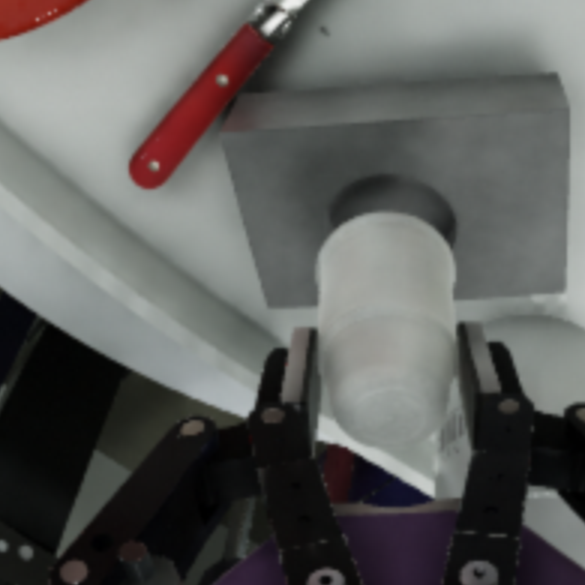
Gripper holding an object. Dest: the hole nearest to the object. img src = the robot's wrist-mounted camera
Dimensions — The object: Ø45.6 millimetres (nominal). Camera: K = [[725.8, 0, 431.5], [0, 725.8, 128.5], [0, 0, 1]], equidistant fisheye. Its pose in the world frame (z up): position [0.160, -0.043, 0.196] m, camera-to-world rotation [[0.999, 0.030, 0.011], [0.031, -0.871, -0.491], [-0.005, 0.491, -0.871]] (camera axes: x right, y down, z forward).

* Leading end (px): [385, 272]
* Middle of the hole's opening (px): [390, 230]
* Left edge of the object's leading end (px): [316, 267]
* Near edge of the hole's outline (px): [395, 174]
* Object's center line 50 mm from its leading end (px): [388, 368]
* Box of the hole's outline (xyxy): [323, 174, 456, 280]
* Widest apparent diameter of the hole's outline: 133 px
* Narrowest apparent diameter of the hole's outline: 105 px
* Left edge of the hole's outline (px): [323, 224]
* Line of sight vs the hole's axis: 38°
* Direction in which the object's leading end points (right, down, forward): [-0.07, -0.35, 0.94]
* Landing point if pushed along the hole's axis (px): [389, 222]
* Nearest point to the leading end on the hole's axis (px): [385, 280]

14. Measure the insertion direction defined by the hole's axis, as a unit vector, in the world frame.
[0.00, 0.00, -1.00]

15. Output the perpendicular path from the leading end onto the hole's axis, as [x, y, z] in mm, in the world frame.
[0.1, -3.4, 0.0]

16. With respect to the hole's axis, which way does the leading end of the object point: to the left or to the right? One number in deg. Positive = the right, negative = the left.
-3

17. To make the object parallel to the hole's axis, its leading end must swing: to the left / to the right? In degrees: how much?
Right, 3°

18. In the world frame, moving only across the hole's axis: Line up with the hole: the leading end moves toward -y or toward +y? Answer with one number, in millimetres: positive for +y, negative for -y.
-3

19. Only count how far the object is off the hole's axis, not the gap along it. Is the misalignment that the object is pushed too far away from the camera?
No

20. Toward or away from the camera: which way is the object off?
Toward the camera

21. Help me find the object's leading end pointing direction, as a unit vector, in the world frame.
[-0.07, -0.16, -0.98]

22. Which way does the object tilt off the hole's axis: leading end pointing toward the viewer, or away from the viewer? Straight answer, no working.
Away

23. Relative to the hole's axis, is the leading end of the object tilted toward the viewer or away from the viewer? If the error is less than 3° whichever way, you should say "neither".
Away
